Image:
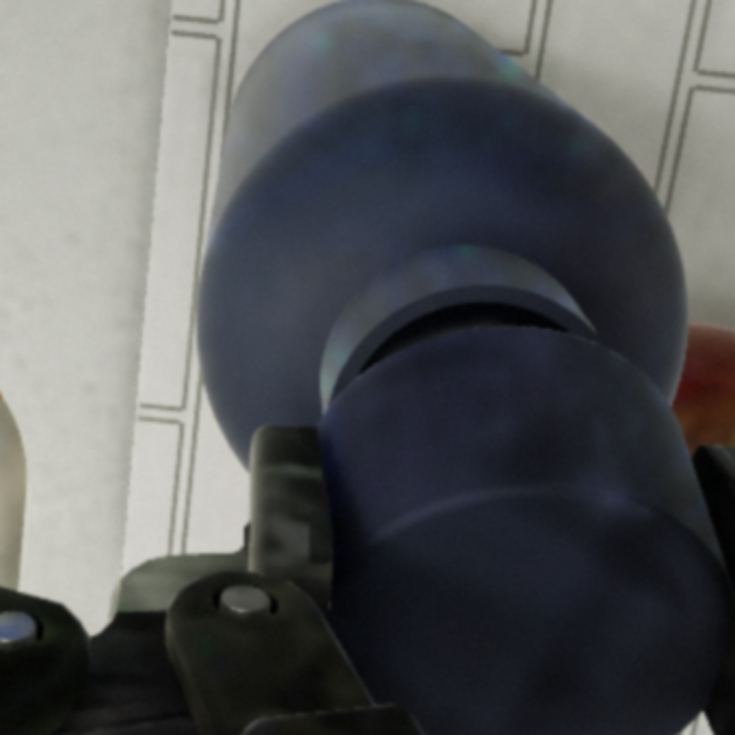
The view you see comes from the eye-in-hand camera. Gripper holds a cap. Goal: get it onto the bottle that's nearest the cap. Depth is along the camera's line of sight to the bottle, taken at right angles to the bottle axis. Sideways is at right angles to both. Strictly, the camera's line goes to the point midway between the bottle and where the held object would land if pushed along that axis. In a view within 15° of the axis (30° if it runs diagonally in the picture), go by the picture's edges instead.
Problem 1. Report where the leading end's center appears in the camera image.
(489, 481)
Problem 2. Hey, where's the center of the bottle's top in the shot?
(476, 432)
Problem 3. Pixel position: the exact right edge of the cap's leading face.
(681, 429)
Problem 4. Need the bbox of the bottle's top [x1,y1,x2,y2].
[326, 286, 630, 570]
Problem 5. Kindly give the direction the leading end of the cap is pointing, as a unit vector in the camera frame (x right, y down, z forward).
[0.04, -0.63, 0.78]
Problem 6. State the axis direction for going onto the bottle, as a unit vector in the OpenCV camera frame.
[0.03, -0.36, 0.93]
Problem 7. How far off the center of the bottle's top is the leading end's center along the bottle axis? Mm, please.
15 mm
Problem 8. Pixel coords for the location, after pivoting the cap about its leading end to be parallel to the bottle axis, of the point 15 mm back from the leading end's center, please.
(508, 534)
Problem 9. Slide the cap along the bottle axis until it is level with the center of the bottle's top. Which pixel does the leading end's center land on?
(473, 435)
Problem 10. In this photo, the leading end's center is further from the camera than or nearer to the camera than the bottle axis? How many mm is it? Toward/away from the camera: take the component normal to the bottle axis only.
0 mm
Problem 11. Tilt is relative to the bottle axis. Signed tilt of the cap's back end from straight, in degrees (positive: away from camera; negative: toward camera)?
+16°
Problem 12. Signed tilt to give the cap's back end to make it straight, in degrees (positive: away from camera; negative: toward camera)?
-16°
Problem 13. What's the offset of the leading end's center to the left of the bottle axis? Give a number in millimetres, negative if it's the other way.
0
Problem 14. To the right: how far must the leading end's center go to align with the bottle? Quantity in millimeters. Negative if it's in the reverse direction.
0
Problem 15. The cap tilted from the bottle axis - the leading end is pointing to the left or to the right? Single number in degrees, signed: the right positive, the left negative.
7
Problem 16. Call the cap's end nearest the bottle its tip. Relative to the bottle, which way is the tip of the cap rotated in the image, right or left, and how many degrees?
Right, 7 degrees
